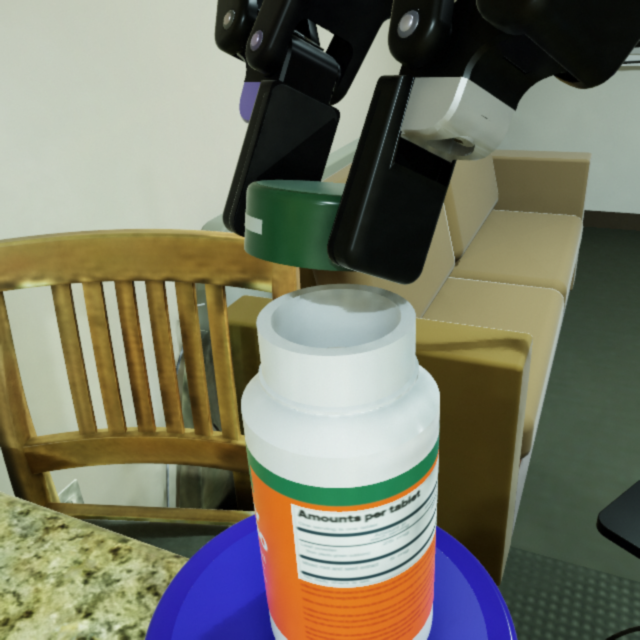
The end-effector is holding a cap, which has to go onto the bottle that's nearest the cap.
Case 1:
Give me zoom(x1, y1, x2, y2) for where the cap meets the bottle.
zoom(130, 60, 470, 400)
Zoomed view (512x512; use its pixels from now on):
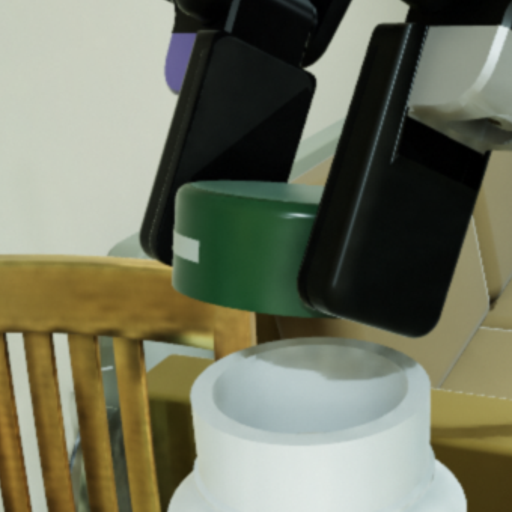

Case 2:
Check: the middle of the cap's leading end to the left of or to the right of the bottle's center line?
left

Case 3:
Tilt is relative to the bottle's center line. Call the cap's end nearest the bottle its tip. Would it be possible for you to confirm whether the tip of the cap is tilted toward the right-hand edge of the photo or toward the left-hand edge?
It is tilted toward the left-hand edge.

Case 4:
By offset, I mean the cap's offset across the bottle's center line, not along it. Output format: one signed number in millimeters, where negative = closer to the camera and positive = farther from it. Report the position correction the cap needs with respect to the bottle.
-4.8

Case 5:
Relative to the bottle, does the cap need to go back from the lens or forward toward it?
Forward toward the lens, 4.8 mm.

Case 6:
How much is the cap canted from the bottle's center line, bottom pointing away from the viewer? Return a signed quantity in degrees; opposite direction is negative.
-11

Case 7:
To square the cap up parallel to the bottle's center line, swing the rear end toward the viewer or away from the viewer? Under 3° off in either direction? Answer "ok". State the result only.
toward

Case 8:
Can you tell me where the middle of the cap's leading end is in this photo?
(295, 291)

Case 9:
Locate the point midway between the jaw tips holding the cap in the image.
(268, 301)

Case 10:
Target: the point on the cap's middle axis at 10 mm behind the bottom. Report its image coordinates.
(300, 226)

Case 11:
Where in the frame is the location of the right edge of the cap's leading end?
(417, 300)

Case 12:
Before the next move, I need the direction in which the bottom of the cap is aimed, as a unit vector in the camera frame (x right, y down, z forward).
[-0.08, 0.96, 0.28]

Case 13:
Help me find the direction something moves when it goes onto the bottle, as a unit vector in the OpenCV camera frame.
[0.06, 0.89, 0.45]

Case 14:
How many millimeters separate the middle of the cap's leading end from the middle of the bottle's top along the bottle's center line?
14.1 mm

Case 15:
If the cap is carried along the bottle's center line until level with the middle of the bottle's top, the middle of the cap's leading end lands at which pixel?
(300, 372)

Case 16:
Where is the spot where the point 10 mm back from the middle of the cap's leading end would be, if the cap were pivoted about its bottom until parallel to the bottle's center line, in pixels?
(292, 229)
